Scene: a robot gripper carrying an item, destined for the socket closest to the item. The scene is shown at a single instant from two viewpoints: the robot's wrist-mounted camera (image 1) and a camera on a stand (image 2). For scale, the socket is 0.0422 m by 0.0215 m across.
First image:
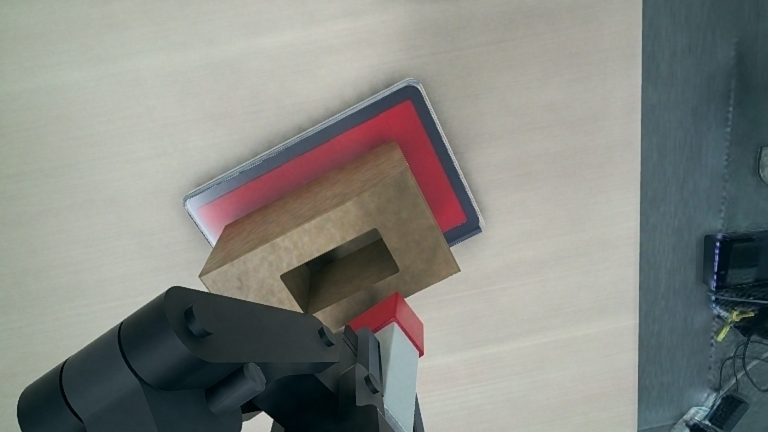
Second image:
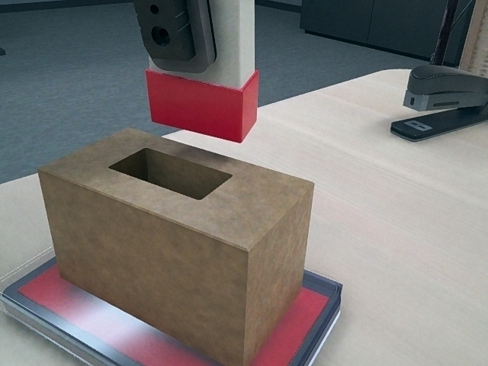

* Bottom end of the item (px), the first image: [370, 334]
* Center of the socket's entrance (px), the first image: [340, 273]
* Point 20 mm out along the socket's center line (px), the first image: [340, 299]
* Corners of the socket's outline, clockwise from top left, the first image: [278, 275], [376, 226], [400, 271], [306, 317]
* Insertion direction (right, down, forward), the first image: [-0.09, -0.36, 0.93]
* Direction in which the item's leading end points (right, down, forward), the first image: [0.07, -0.25, 0.97]
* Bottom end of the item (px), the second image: [204, 121]
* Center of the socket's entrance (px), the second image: [170, 171]
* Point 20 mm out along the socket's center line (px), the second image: [167, 120]
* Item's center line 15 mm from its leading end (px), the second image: [202, 87]
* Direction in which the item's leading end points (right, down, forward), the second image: [-0.02, 0.76, 0.65]
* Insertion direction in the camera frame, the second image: [-0.03, 0.87, 0.49]
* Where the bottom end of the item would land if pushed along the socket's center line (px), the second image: [204, 149]
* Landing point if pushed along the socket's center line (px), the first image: [368, 317]

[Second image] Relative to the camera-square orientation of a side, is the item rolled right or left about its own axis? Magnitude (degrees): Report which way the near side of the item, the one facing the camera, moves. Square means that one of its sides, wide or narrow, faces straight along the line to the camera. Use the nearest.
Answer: Left, 26°

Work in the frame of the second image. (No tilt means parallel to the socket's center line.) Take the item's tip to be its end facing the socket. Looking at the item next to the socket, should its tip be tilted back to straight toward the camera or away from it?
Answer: Its tip should be tilted back toward the camera.

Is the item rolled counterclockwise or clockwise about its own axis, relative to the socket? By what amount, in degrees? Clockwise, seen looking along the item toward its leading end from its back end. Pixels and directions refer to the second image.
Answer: Counterclockwise, 10°

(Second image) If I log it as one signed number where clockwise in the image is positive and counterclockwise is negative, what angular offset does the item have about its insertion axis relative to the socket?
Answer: -10°

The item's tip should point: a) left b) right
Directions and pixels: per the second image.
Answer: a

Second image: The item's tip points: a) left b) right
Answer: b

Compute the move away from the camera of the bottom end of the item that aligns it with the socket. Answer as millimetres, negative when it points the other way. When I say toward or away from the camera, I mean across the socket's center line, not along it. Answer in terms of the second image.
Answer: -19

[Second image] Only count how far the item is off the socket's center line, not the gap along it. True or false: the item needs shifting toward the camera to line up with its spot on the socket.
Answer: True
